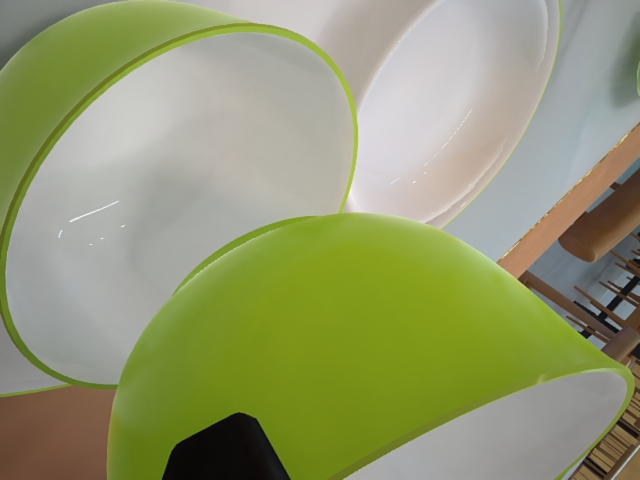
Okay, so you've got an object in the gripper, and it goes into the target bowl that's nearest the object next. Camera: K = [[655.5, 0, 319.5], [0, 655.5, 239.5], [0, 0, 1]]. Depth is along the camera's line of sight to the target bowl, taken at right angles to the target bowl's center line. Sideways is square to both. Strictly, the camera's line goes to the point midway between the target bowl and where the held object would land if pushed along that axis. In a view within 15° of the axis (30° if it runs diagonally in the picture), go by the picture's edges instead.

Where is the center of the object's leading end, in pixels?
(272, 300)
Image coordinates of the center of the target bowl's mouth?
(210, 227)
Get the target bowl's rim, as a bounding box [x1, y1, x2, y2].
[7, 33, 353, 383]
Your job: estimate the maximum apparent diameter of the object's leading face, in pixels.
234
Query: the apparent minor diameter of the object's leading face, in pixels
127
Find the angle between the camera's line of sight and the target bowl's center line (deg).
50.6
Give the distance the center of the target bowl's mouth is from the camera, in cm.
18.4 cm
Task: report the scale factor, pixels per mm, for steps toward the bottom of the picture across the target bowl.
3.6
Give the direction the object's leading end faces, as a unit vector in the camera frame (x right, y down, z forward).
[-0.44, -0.69, 0.57]
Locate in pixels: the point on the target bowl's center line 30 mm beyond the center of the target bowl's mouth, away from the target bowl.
(278, 289)
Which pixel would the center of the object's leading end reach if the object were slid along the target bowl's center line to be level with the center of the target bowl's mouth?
(212, 245)
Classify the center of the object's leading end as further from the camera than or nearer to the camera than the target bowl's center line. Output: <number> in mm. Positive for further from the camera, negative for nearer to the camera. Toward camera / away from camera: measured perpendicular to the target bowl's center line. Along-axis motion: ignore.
+6.1
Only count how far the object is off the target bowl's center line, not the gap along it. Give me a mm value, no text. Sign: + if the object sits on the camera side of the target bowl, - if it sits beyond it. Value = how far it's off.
-6.1
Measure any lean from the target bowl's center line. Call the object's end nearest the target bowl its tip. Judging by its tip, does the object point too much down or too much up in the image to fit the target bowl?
up
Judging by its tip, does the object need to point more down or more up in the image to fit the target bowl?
down
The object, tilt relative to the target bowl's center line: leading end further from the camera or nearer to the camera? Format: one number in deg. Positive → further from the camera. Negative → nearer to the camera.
+2.9
